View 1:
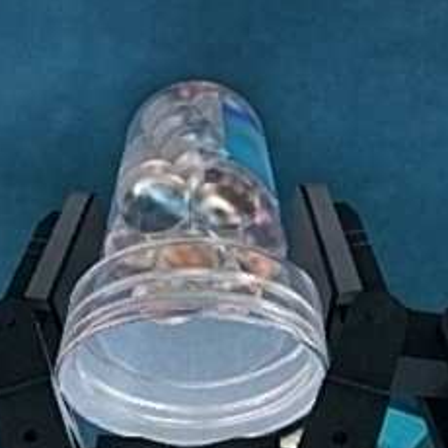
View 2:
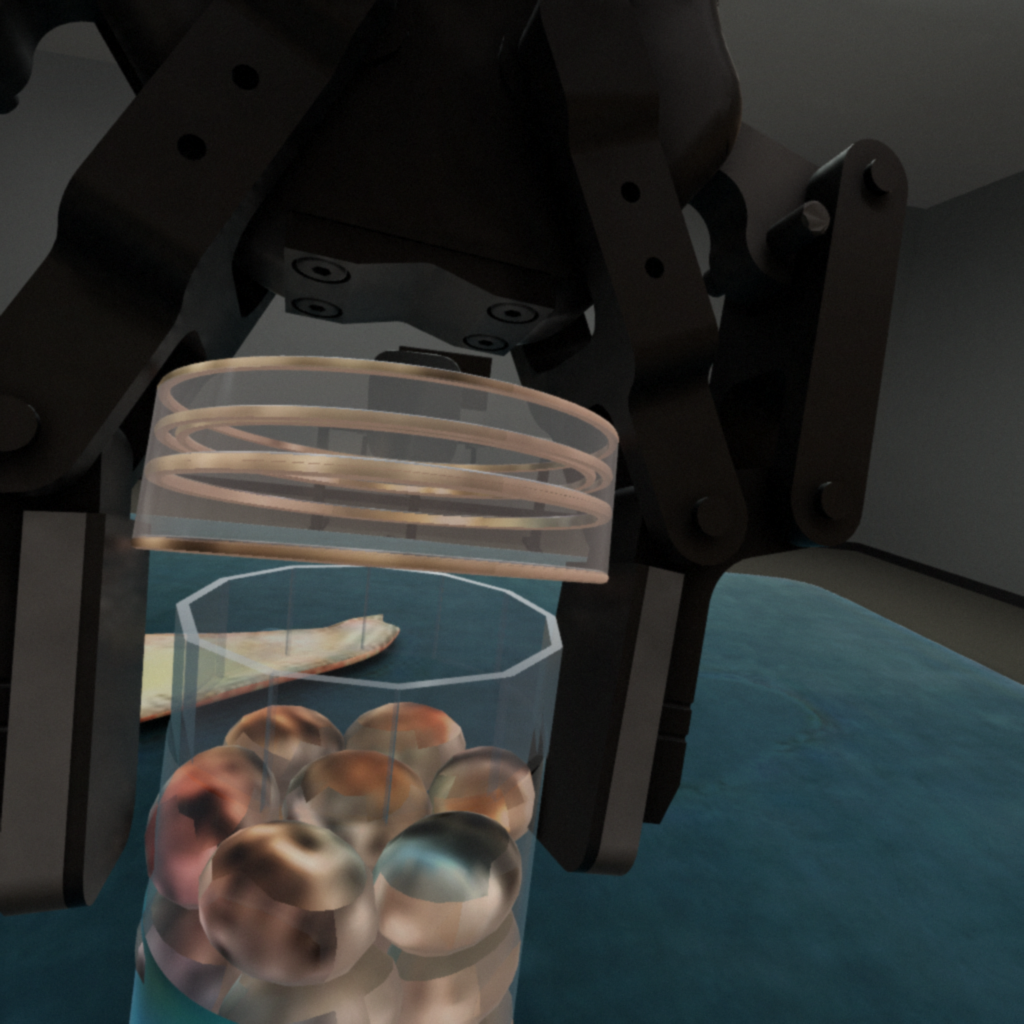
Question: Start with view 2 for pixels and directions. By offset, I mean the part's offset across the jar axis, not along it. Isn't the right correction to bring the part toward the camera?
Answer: No
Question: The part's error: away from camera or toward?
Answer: Toward the camera.
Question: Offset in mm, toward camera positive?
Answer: 5 mm
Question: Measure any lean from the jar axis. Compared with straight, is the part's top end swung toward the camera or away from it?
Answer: The top end is swung away from the camera.
